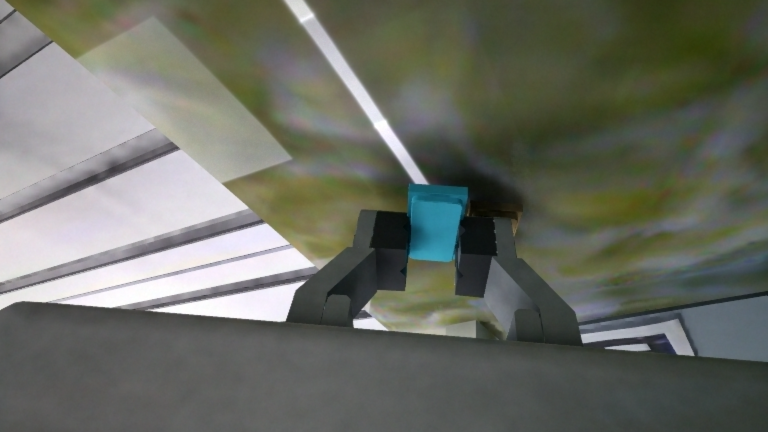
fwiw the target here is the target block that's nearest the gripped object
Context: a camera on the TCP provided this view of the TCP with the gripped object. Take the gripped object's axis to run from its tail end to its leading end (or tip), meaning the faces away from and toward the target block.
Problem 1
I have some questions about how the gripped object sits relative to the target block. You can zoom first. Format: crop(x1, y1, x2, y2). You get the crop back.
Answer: crop(230, 0, 600, 370)
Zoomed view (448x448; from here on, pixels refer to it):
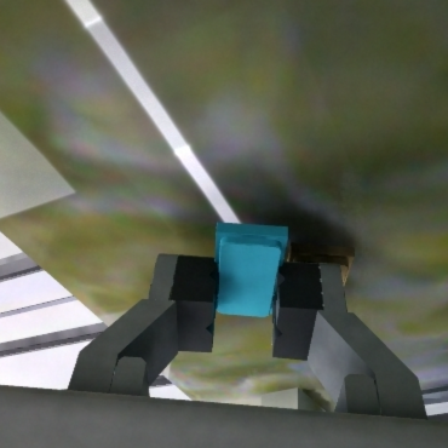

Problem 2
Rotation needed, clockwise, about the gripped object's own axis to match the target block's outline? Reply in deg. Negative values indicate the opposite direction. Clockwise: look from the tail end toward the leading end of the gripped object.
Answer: 0

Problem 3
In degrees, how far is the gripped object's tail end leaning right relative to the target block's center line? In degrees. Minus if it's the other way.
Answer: 1

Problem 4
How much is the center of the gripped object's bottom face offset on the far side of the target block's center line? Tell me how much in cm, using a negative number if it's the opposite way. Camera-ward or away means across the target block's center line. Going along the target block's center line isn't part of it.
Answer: -2.61

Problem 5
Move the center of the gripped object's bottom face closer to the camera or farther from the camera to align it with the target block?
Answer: farther

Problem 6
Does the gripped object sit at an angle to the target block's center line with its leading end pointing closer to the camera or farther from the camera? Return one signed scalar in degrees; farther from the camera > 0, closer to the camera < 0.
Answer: -1

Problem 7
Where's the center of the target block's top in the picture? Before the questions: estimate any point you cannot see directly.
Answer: (308, 312)

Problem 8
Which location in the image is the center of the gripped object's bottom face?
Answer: (247, 266)

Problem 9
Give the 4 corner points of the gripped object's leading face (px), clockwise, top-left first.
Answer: (216, 221), (288, 226), (272, 304), (213, 299)

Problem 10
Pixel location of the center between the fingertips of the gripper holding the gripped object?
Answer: (246, 274)

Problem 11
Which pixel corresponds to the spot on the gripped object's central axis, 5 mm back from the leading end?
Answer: (246, 283)

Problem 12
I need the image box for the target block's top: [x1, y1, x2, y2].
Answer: [274, 260, 350, 353]

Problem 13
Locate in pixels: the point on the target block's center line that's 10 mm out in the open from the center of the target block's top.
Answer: (308, 343)

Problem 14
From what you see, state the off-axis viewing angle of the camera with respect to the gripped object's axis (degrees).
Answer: 53

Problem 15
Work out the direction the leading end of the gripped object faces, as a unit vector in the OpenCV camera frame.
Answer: [0.10, -0.80, 0.60]

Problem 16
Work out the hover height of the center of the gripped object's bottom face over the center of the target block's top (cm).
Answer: 0.41

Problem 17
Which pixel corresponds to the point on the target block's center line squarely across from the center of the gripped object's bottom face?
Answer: (308, 324)

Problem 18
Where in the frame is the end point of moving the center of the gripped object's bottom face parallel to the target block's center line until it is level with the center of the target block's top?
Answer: (248, 253)
